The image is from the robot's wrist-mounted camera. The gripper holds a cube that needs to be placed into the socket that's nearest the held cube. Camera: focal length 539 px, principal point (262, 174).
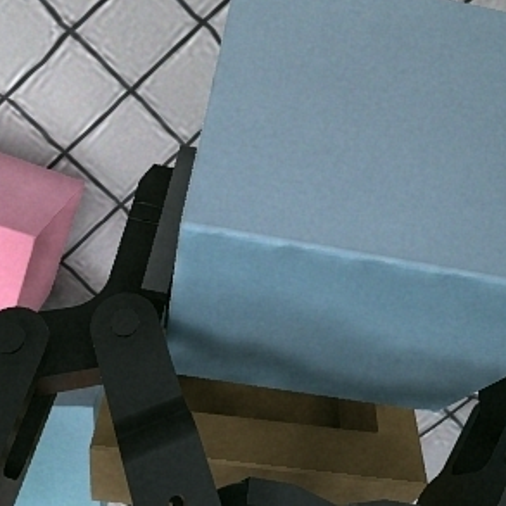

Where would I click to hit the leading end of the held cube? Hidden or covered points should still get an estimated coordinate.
(308, 267)

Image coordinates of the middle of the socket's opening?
(268, 319)

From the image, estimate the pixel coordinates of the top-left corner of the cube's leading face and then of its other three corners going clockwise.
(207, 150), (416, 190), (437, 416), (160, 373)

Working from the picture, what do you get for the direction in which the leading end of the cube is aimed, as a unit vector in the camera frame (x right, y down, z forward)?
[-0.18, 0.58, 0.79]

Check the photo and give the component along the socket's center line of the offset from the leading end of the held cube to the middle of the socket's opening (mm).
53.2 mm

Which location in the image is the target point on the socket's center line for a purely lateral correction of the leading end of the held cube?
(302, 223)

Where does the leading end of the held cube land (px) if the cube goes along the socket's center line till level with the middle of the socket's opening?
(271, 363)

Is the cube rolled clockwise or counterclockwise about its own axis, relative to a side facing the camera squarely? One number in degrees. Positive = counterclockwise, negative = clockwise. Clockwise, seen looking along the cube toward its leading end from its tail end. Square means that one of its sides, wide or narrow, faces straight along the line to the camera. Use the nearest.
23

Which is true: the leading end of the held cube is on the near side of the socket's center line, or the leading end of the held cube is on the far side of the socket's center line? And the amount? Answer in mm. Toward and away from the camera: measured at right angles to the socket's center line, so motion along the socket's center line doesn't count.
near side, 16.4 mm

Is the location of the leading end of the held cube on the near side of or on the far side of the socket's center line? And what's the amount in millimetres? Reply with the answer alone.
near side, 16.4 mm

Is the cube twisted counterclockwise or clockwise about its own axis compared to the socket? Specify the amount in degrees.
clockwise, 2 degrees

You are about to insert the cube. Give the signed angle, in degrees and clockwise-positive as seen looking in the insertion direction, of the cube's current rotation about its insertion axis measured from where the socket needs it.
+2°

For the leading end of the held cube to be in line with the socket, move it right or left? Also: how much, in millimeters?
left, 6.5 mm

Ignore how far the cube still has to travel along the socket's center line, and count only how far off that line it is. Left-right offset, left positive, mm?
-6.5 mm

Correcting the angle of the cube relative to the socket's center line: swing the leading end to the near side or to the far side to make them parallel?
near side
